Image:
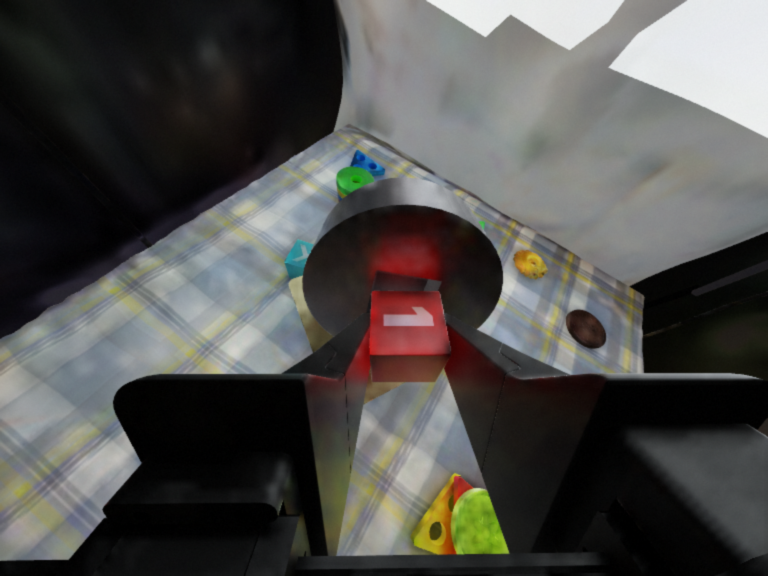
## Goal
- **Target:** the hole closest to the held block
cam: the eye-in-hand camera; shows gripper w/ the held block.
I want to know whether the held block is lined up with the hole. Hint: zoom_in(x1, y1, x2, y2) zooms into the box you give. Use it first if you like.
zoom_in(330, 230, 480, 380)
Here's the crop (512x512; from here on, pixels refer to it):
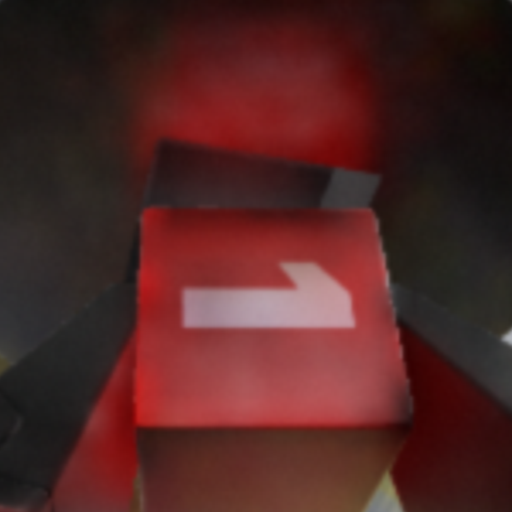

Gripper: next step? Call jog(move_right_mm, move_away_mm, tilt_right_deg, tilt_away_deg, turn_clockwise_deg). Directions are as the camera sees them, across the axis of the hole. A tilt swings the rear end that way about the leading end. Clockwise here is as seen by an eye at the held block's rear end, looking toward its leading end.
jog(-0.8, -2.7, 0, -11, 11)

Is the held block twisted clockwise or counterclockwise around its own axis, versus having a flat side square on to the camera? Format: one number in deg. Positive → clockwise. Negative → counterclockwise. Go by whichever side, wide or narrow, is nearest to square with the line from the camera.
6.5

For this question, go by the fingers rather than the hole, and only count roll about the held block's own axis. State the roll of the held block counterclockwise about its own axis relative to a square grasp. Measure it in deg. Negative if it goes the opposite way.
0.0
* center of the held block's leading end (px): (249, 272)
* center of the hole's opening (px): (242, 241)
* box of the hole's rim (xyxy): [120, 136, 383, 327]
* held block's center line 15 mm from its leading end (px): (256, 369)
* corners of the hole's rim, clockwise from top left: (157, 136), (383, 175), (312, 327), (120, 298)
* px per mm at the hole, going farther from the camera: 5.1
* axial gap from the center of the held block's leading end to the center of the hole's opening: 3.5 mm
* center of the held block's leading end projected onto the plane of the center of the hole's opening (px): (248, 254)
